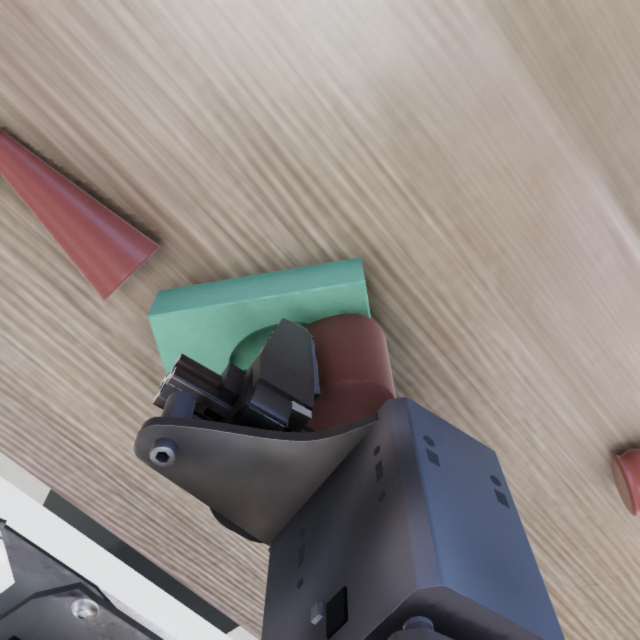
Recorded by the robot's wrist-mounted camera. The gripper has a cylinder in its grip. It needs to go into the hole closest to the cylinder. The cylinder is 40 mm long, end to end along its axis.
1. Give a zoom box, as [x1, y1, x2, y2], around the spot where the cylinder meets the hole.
[70, 110, 450, 490]
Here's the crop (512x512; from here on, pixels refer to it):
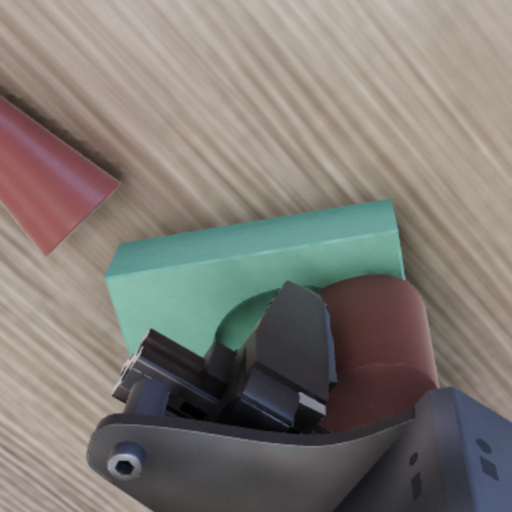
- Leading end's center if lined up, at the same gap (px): (284, 361)
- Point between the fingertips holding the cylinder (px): (361, 374)
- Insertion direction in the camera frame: [-0.03, -0.46, 0.89]
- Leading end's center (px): (357, 343)
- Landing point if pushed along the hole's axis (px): (357, 339)
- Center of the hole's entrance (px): (284, 357)
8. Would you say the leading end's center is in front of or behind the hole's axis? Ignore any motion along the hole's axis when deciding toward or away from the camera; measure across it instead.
In front
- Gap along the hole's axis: 1.8 mm
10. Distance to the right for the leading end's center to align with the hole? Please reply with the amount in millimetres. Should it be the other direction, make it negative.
-18.2
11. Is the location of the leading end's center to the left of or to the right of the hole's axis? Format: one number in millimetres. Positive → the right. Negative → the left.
18.2
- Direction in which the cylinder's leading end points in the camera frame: [-0.02, -0.45, 0.89]
